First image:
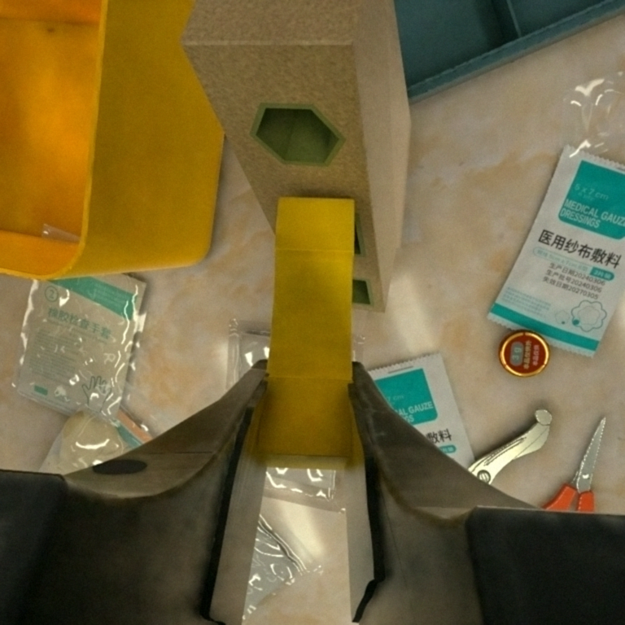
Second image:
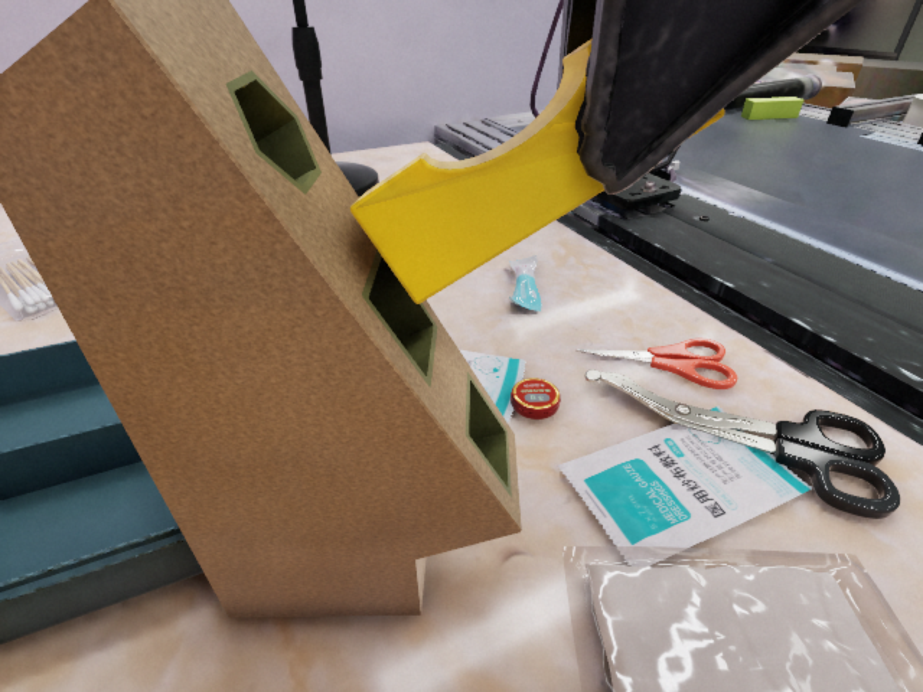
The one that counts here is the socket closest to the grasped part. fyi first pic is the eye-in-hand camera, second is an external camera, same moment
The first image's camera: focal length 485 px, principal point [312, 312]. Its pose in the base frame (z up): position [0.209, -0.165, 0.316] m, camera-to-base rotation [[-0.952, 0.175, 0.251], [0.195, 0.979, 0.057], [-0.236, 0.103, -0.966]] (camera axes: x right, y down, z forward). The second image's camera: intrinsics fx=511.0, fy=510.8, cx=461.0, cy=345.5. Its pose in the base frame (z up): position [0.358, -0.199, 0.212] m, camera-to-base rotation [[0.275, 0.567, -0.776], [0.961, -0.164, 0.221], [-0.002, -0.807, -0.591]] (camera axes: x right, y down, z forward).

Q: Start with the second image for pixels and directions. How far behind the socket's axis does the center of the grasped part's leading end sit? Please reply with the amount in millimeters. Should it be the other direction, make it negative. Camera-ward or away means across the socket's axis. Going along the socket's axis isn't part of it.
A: -6.4
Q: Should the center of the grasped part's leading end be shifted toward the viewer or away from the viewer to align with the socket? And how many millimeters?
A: 6.4 mm away
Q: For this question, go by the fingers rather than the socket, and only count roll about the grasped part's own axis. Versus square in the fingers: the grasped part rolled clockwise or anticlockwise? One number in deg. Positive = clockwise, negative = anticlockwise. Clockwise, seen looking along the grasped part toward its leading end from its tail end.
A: 0
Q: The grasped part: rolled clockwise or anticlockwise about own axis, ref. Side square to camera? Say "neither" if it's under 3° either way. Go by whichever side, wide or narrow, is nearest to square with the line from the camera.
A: anticlockwise
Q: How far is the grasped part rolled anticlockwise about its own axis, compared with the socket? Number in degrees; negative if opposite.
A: -10
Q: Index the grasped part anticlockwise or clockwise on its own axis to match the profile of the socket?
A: anticlockwise
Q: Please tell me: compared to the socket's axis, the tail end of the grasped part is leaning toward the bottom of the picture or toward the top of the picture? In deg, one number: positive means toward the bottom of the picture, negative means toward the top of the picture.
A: -7
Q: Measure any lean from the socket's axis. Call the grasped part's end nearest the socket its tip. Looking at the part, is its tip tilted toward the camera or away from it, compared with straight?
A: toward
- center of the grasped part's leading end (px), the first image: [316, 221]
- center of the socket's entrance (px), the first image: [325, 233]
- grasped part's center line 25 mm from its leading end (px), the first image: [313, 289]
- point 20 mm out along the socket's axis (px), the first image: [314, 282]
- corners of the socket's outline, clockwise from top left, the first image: [286, 210], [353, 216], [361, 254], [302, 248]
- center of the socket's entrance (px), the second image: [404, 313]
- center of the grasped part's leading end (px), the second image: [388, 247]
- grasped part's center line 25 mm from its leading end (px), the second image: [475, 190]
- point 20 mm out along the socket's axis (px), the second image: [472, 283]
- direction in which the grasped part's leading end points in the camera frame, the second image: [-0.85, 0.50, 0.18]
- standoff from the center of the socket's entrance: 5.9 mm
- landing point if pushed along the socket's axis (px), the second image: [367, 257]
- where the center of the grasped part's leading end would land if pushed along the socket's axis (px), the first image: [319, 206]
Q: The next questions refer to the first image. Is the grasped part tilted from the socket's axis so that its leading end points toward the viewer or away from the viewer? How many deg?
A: 6° away
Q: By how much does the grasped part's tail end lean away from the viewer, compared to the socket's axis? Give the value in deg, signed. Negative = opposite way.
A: -6
